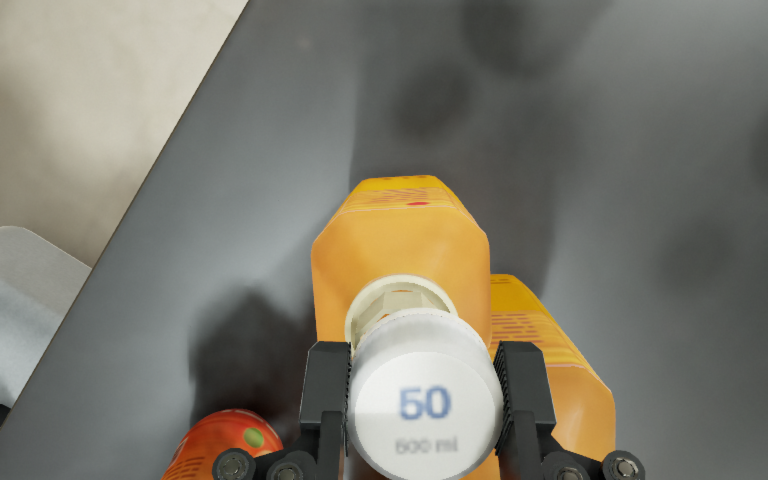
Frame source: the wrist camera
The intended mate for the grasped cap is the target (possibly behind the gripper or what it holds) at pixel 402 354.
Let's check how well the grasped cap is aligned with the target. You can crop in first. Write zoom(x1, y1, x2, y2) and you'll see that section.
zoom(300, 240, 540, 480)
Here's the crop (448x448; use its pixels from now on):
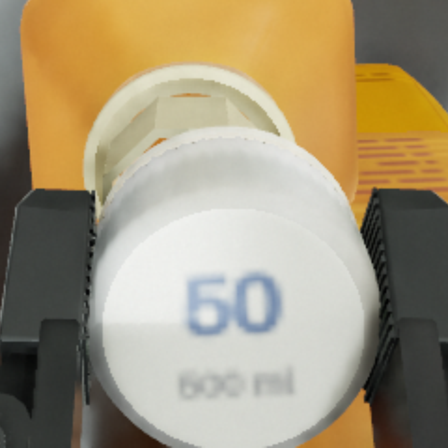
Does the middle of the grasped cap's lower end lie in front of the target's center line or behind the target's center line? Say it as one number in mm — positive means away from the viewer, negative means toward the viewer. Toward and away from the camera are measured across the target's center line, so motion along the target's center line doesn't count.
-2.2
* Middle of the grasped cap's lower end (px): (226, 251)
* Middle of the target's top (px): (191, 213)
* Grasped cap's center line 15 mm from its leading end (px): (230, 307)
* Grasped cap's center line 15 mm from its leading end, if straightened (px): (230, 305)
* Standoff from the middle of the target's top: 19.2 mm
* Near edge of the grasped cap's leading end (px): (221, 125)
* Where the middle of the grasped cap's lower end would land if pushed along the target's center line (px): (221, 197)
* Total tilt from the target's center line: 0.8 degrees
